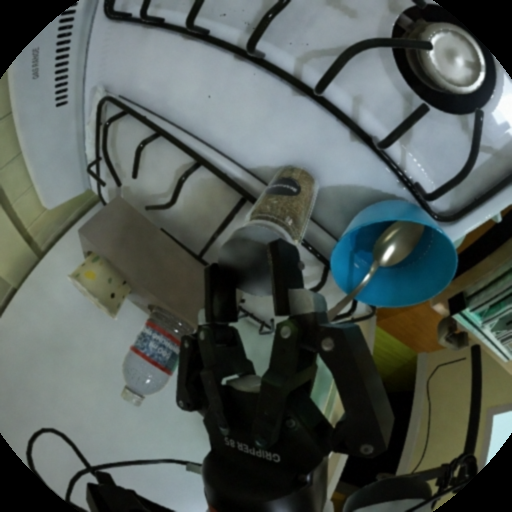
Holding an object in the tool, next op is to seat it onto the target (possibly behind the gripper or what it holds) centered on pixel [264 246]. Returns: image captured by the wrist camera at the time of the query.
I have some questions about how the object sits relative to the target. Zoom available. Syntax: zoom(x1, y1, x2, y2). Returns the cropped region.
zoom(220, 190, 330, 300)
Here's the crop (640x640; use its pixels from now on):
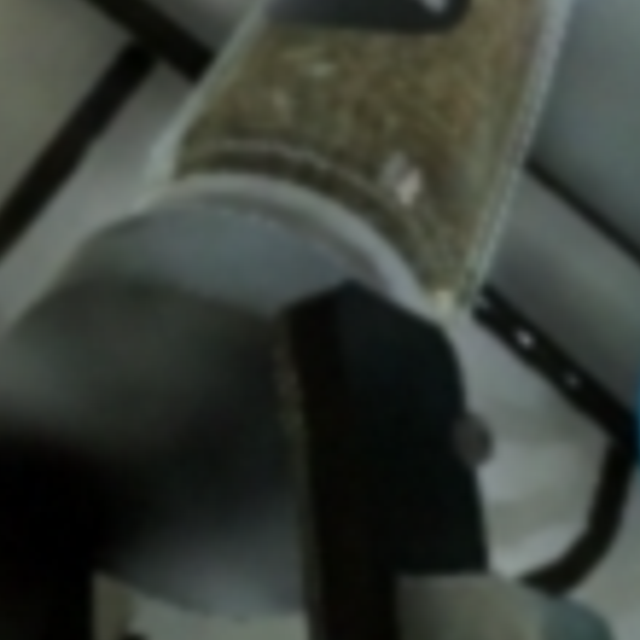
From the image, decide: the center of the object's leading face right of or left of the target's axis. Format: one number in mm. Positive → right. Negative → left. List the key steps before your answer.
Leading end at (226, 386), target at (258, 331)
Gap along the axis ≈ 9.1 mm
Pushed straight on, it lands at (255, 329)
Its miss has a component of 3.6 px left
Scale that way ≈ 8.88 px/mm
Offset = 3.6 / 8.88 = 0.4 mm
Answer: -0.4
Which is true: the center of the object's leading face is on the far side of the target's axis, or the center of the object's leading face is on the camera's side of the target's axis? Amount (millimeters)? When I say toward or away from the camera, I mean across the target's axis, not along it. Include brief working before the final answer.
Leading end at (226, 386), target at (258, 331)
Gap along the axis ≈ 9.1 mm
Pushed straight on, it lands at (255, 329)
Its miss has a component of 0.0 px towards the camera
Scale that way ≈ 5.75 px/mm
Offset = 0.0 / 5.75 = 0.0 mm
Answer: 0.0 mm
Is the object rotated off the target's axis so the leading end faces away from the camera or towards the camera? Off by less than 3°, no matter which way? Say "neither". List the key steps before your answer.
If it were straight, the object would be seen about 53° from end-on
It's seen about 43° from end-on
Its tail end leans 53 - 43 = 10° towards the camera, so its leading end points away from the camera
Answer: away
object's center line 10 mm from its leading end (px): (195, 445)
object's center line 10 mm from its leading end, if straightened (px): (190, 454)
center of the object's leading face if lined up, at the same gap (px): (229, 388)
